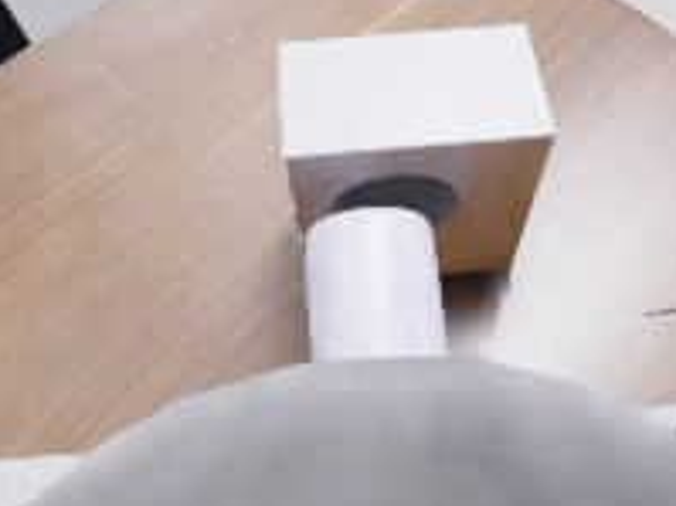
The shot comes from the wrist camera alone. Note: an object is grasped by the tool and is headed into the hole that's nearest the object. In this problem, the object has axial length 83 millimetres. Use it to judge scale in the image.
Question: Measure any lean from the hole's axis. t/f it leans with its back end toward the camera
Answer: false
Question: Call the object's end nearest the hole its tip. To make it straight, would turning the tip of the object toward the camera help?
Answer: No
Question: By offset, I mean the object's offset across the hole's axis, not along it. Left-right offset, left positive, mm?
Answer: 8.4 mm
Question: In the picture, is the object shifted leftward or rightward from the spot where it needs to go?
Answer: It's shifted leftward.
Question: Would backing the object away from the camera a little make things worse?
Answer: No
